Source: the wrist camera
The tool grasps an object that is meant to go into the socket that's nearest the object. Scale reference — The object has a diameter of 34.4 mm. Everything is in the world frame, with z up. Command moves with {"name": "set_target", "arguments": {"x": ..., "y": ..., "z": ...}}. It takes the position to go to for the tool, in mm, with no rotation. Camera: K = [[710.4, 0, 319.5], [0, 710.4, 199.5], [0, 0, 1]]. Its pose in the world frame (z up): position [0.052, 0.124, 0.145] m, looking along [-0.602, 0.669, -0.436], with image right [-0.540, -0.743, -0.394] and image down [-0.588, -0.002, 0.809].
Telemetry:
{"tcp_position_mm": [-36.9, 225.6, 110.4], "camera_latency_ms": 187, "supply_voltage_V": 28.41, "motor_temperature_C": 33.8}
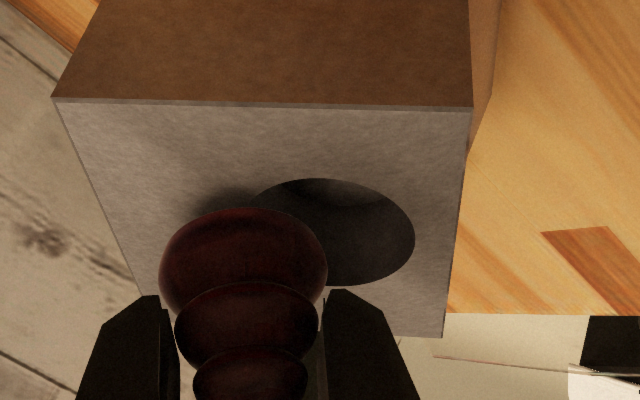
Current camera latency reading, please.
187 ms
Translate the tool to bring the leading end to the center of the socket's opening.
{"name": "set_target", "arguments": {"x": -45.5, "y": 212.2, "z": 101.8}}
